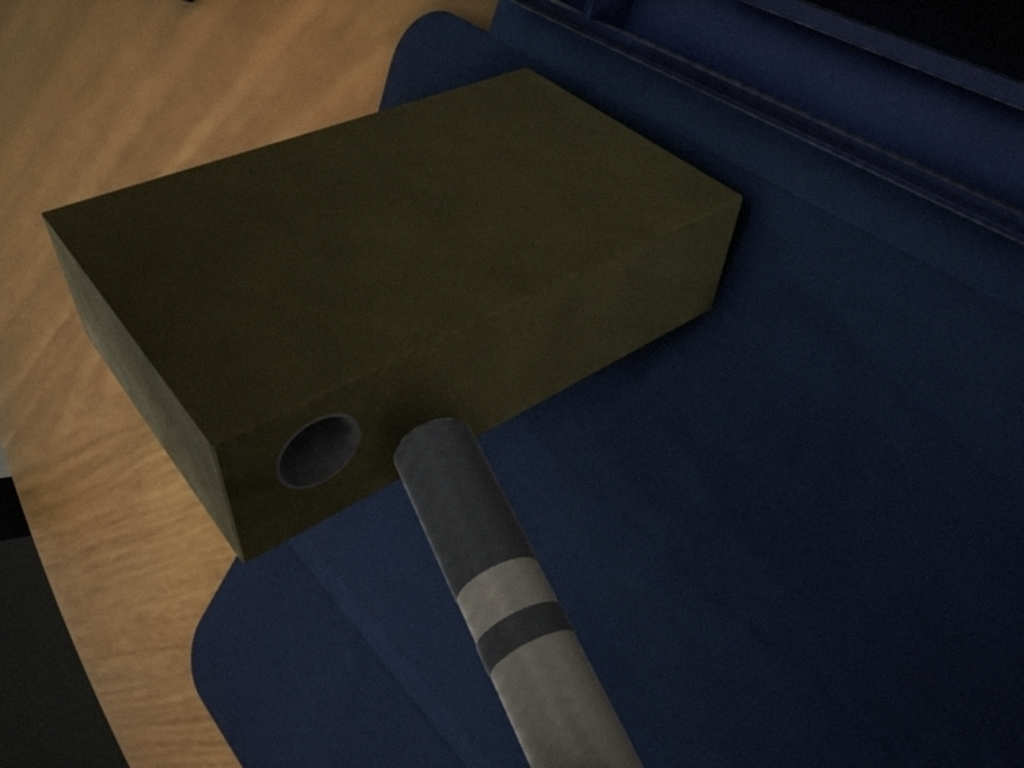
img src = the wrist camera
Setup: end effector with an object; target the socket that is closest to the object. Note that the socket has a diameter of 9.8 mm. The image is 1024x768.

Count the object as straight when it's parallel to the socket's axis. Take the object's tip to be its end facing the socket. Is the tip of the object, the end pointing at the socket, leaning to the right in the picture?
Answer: Yes
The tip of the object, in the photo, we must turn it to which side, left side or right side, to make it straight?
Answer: left
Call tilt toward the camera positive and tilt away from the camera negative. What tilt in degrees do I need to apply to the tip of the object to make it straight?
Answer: -2°
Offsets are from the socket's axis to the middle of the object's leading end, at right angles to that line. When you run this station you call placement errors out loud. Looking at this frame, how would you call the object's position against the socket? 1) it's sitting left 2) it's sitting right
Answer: 2
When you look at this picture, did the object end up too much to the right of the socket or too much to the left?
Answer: right
